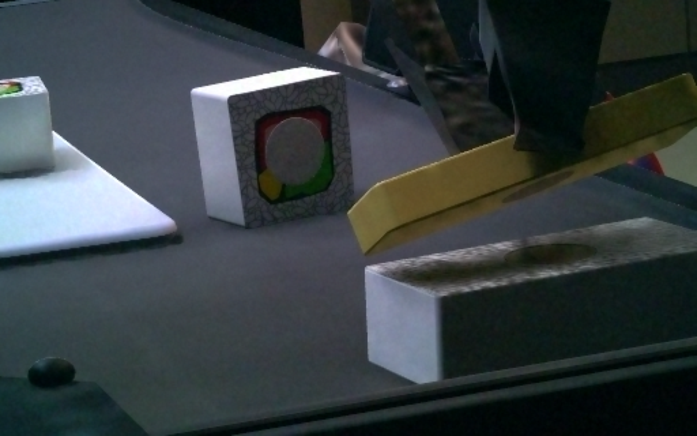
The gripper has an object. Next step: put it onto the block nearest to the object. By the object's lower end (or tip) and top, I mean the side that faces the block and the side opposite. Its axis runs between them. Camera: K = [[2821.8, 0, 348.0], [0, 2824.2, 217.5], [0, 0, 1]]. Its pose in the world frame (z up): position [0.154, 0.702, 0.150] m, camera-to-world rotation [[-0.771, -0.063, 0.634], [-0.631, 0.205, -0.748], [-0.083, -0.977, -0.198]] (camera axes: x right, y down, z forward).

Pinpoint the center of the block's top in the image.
[548, 253]

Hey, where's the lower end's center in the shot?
[537, 187]

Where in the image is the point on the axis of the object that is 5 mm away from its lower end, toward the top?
[528, 165]

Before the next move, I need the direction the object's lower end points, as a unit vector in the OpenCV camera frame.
[0.38, 0.92, -0.14]

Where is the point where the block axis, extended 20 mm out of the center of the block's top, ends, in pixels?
[542, 161]

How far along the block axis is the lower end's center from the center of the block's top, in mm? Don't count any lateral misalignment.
14.7 mm

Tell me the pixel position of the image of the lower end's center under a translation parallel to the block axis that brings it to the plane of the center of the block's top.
[542, 255]

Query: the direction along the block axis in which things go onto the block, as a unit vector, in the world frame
[0.00, 0.00, -1.00]

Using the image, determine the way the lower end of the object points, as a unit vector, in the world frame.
[-0.43, 0.05, -0.90]

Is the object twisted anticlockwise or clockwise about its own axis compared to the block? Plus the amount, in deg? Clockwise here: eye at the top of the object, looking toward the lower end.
5° clockwise

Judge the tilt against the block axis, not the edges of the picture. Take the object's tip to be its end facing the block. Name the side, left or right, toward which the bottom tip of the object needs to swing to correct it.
left

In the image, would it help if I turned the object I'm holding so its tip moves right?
No

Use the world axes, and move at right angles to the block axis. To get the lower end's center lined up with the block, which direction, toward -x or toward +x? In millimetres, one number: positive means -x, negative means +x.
0.5

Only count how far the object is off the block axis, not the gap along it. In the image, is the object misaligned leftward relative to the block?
Yes

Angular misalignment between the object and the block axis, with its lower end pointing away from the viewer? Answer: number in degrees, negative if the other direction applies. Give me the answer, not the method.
-18

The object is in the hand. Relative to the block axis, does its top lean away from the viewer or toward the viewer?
Away
